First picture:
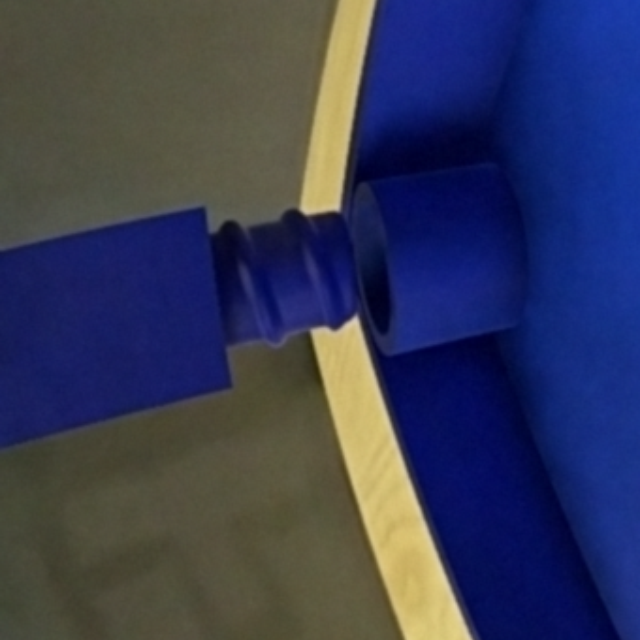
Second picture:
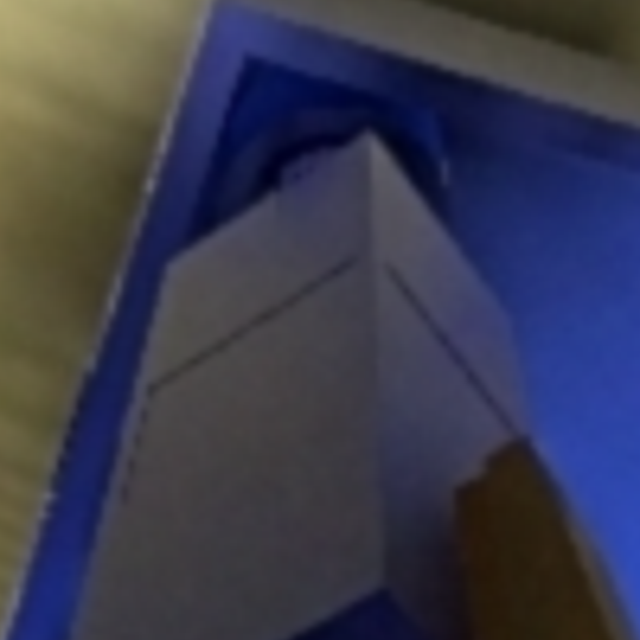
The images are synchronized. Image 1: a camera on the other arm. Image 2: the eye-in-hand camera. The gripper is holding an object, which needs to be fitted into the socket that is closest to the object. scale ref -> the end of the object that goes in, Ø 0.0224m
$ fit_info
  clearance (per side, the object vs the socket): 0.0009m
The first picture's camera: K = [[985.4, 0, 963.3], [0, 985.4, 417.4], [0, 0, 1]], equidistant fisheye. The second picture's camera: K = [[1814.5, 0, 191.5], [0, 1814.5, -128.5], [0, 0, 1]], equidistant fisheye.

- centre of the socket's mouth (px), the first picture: (372, 269)
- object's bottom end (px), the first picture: (346, 265)
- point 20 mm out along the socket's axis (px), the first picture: (269, 291)
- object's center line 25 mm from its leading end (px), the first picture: (215, 292)
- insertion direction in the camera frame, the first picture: [0.68, -0.24, 0.69]
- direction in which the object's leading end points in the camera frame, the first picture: [0.71, -0.22, 0.67]
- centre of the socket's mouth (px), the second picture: (334, 217)
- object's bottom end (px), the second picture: (339, 218)
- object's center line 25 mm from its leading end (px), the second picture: (337, 291)
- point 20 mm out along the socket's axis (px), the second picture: (335, 279)
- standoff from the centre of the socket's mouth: 4.7 mm
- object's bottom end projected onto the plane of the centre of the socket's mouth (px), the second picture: (338, 204)
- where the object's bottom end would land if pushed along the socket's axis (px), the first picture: (370, 260)

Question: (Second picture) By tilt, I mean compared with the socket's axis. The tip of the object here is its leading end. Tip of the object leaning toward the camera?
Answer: No

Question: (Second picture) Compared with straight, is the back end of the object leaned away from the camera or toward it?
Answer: Toward the camera

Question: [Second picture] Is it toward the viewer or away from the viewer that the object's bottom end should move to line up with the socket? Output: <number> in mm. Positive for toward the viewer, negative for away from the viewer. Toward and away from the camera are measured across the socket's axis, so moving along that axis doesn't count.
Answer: -1.8
